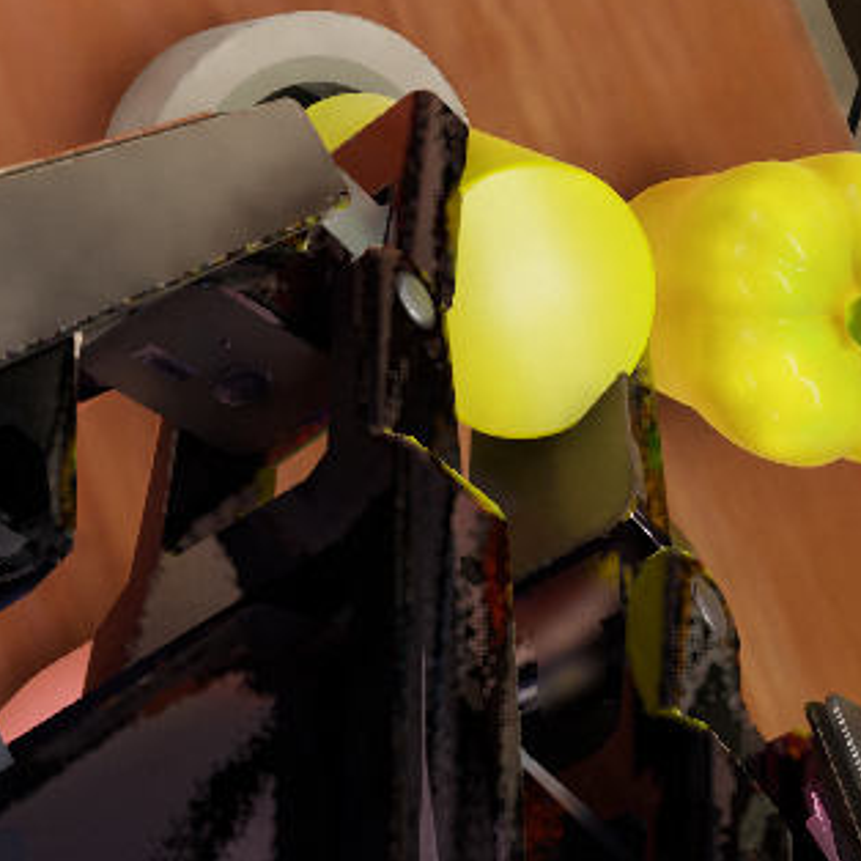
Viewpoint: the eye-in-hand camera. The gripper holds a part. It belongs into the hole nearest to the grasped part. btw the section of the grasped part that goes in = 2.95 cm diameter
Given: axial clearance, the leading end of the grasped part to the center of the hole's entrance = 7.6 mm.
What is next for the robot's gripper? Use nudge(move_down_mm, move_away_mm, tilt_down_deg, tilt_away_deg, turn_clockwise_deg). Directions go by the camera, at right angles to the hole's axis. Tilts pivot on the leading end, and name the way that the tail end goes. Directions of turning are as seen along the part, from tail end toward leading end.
nudge(-0.4, -3.2, -7, -2, 0)
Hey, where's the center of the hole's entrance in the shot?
(318, 187)
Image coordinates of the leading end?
(355, 197)
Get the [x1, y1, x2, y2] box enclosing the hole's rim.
[216, 82, 417, 295]
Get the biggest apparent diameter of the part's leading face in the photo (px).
212
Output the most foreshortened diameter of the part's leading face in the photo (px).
195
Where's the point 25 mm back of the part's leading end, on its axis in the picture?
(419, 233)
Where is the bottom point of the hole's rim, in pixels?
(300, 295)
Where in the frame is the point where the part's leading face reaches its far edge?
(450, 213)
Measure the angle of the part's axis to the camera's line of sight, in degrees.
21.7
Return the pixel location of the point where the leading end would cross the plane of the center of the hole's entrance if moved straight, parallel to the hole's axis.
(338, 194)
